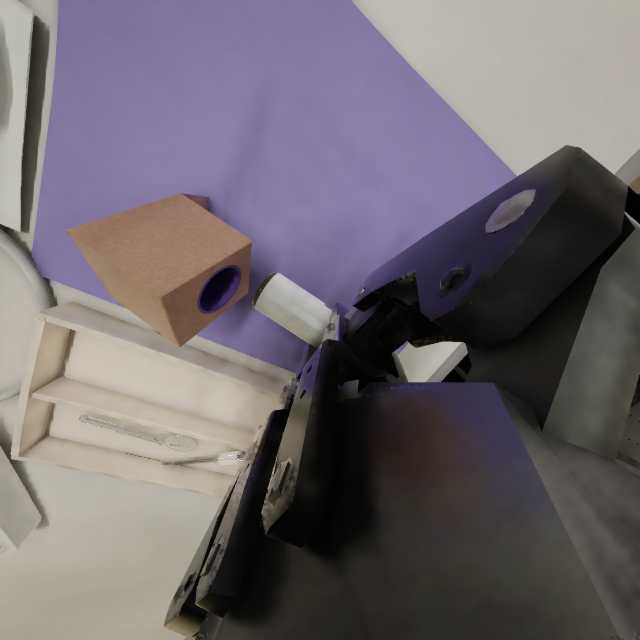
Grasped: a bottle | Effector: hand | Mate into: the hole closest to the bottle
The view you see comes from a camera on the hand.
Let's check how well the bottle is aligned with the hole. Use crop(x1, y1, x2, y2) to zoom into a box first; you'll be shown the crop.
crop(190, 200, 390, 400)
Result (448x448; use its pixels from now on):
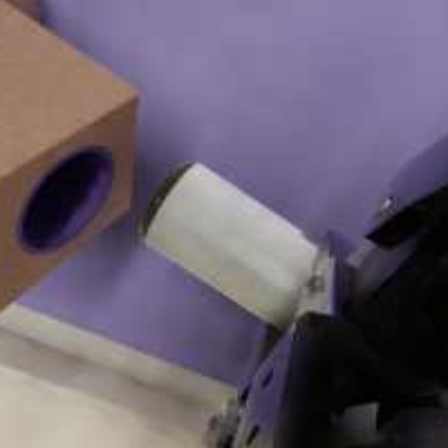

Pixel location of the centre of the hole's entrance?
[69, 201]

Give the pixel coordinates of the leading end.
[164, 197]

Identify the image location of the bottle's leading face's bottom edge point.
[138, 236]

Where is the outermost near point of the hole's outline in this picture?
[40, 185]

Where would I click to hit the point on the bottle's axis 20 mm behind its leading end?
[232, 242]

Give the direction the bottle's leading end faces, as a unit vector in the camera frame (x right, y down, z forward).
[-0.83, -0.55, -0.06]

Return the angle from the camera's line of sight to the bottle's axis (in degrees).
78

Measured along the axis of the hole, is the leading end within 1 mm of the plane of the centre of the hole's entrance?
no

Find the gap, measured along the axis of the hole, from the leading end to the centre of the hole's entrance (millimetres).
15.7

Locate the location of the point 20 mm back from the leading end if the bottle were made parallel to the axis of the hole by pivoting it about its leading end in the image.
[229, 242]

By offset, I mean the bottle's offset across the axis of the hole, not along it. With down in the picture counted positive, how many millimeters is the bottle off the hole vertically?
-13.8 mm

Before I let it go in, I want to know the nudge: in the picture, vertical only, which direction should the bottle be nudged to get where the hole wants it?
Down

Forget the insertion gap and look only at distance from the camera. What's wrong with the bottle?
Too far from the camera.

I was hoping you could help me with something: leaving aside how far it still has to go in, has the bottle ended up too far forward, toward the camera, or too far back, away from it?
back

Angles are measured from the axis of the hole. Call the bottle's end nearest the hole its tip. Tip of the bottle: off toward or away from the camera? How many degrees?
Toward, 8°

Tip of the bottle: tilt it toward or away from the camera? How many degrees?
Away, 8°
